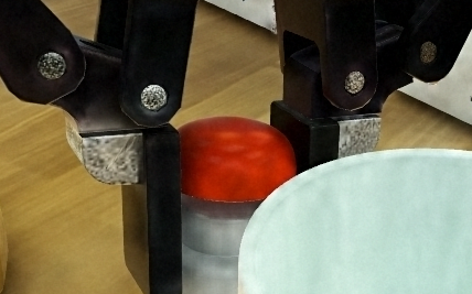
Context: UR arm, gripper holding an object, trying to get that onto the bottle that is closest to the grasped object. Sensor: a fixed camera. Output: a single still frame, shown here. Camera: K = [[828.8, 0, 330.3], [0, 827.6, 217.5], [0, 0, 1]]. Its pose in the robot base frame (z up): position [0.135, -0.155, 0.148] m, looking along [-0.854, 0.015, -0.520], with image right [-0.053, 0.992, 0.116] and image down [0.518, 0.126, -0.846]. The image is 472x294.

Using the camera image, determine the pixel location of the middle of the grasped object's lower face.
[228, 176]

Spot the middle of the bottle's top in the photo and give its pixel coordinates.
[224, 194]

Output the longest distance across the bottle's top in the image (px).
96 px

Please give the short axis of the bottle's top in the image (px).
48 px

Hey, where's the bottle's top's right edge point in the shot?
[273, 197]

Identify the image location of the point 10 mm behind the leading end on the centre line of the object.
[230, 133]

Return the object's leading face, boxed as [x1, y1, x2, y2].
[160, 153, 295, 203]

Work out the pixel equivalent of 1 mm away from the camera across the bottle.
2.2

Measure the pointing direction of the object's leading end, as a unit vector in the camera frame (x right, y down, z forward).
[-0.08, 0.91, 0.41]

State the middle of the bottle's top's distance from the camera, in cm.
19.1 cm

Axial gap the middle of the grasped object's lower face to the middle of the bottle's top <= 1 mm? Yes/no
No

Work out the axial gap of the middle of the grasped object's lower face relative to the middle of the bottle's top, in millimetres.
6.0 mm

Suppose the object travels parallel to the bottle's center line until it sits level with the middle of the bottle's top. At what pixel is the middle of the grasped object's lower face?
[227, 199]

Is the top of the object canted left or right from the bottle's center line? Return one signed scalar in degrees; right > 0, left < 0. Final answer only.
-1

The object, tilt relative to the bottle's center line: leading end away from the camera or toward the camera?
Toward

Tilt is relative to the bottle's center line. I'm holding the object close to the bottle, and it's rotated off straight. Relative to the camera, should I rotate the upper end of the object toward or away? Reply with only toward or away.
toward

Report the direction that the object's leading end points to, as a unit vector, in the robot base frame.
[0.13, 0.04, -0.99]

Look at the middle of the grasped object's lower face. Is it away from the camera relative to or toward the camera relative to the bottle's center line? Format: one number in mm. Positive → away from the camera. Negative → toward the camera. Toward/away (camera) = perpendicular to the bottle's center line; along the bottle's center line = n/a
-2.3

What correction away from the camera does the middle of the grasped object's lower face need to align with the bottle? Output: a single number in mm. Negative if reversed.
+2.3

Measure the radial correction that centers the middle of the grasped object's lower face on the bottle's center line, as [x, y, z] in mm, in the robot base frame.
[-2.2, -0.9, 0.0]

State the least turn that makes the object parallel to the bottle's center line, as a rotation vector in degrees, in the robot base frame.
[-2, 7, 0]
